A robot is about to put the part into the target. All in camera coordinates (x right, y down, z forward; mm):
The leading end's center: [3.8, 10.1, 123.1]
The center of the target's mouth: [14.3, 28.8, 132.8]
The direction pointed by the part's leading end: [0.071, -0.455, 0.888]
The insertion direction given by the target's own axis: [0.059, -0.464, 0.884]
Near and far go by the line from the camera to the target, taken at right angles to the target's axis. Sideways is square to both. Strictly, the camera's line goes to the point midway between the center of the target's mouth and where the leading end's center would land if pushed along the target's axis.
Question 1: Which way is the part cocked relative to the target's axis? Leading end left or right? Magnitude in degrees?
Right, 1°
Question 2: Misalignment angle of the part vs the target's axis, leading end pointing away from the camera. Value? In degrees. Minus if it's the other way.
1
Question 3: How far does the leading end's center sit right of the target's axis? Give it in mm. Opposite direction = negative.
-9.7
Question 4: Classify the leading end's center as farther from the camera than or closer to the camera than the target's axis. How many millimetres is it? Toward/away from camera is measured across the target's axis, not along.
Closer, 21.4 mm
